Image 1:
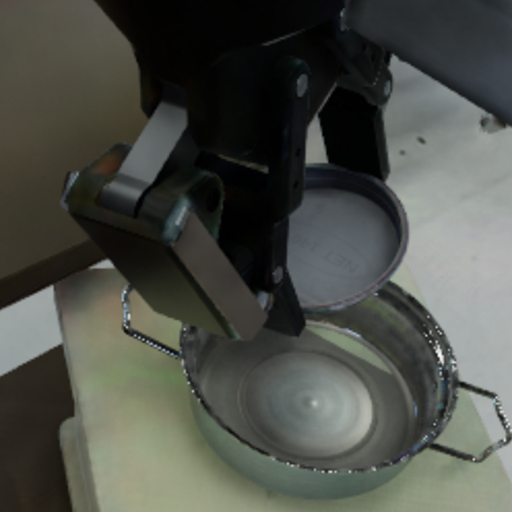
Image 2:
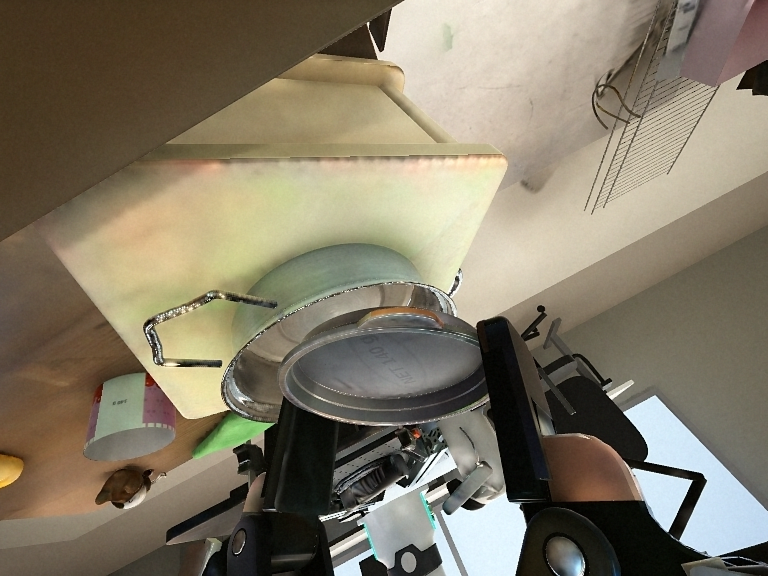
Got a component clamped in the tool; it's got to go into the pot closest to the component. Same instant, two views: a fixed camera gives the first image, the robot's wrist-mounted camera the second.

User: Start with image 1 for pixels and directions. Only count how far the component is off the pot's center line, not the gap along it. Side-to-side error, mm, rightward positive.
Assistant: -13.7 mm

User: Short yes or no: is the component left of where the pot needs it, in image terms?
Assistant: Yes

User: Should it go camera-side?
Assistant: Yes.

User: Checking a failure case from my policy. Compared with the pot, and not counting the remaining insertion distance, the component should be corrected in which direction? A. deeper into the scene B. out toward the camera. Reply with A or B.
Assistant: B

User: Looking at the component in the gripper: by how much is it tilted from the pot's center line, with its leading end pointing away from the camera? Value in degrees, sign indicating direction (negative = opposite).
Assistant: 12

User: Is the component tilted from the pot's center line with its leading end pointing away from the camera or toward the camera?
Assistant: away

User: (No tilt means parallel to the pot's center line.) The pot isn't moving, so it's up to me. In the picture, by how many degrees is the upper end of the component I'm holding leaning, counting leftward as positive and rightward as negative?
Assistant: 17°

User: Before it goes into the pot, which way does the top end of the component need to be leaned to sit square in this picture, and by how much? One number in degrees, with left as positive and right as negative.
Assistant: -17°
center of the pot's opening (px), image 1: (326, 353)
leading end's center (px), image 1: (317, 248)
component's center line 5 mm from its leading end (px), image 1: (315, 239)
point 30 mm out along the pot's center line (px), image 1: (345, 296)
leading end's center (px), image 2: (391, 361)
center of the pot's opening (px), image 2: (353, 364)
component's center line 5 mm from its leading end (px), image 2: (392, 376)
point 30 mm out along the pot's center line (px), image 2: (379, 435)
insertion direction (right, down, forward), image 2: [-0.38, -0.72, 0.58]
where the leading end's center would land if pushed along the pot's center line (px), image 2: (370, 315)
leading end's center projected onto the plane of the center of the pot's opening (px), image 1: (307, 285)

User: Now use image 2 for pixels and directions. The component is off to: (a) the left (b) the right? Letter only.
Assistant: b

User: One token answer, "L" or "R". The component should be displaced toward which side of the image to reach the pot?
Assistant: L
